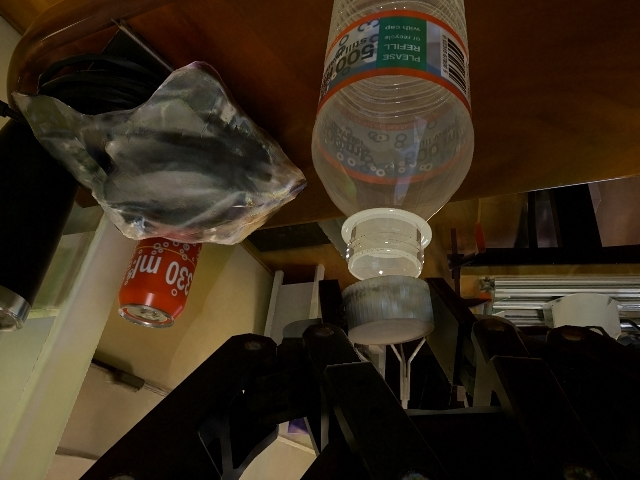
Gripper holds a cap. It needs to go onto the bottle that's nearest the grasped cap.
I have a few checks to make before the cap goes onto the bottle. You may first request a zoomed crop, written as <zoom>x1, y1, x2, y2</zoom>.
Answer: <zoom>330, 240, 460, 370</zoom>
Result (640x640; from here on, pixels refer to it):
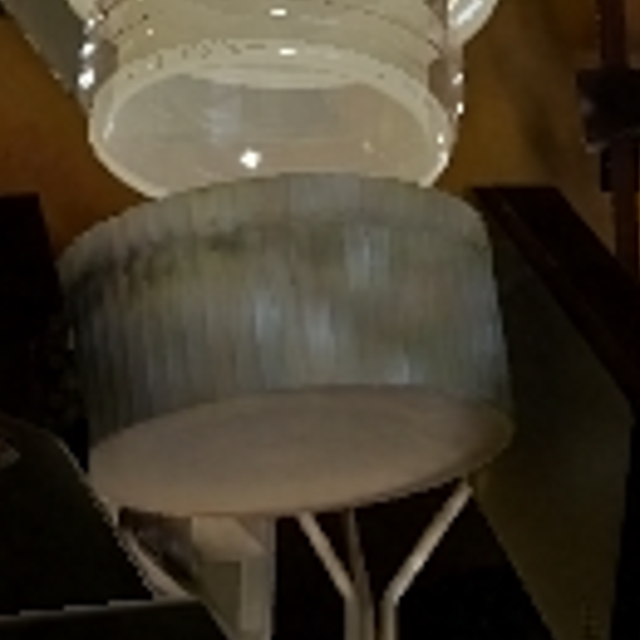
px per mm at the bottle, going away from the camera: 6.7
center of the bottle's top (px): (267, 146)
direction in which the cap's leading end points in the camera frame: [-0.06, -0.88, 0.48]

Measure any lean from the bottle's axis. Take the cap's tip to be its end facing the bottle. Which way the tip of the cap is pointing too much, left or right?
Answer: It points too much to the left.

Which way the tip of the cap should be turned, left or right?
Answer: It should be turned to the right.
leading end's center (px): (267, 258)
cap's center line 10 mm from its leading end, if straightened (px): (260, 391)

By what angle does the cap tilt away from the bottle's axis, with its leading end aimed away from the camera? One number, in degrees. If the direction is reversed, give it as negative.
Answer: -3
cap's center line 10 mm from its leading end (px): (286, 393)
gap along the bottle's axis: 6.0 mm
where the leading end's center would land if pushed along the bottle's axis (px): (271, 181)

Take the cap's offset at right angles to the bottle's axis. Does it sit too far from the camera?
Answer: Yes.

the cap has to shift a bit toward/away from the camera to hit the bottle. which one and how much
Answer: toward, 5.4 mm
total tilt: 10 degrees
